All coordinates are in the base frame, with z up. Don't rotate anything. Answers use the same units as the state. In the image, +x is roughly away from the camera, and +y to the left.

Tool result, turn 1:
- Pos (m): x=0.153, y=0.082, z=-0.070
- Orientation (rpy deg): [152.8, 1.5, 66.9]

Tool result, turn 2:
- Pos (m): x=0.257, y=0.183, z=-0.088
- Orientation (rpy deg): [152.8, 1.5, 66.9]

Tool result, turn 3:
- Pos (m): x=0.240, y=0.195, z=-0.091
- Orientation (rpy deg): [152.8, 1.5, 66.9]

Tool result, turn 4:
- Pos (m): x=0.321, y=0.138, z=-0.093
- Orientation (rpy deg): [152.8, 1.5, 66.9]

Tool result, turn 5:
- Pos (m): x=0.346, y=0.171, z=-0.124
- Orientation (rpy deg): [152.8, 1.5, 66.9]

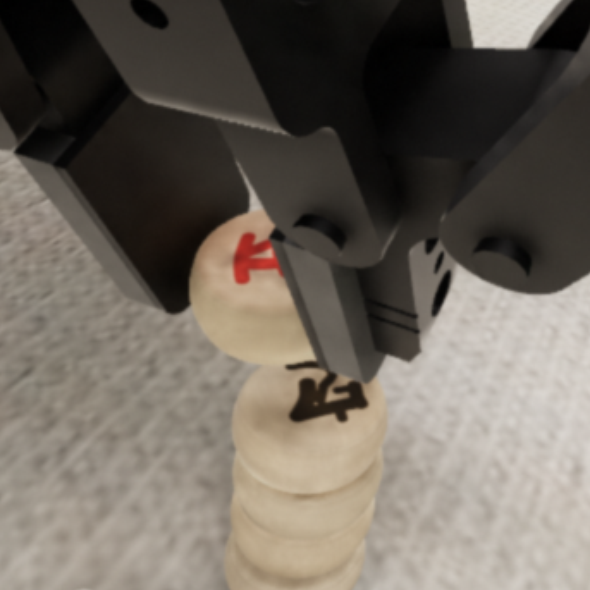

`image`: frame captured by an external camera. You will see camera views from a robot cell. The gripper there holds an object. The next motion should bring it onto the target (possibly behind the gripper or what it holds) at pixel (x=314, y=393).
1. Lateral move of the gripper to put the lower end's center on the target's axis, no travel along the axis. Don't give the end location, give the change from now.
x=0.003, y=-0.006, z=0.000
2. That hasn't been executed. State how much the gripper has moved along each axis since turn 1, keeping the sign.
x=0.193, y=0.089, z=-0.054
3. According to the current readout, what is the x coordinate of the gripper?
0.346 m
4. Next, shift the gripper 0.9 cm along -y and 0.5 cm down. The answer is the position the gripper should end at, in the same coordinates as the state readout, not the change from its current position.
x=0.346, y=0.162, z=-0.129
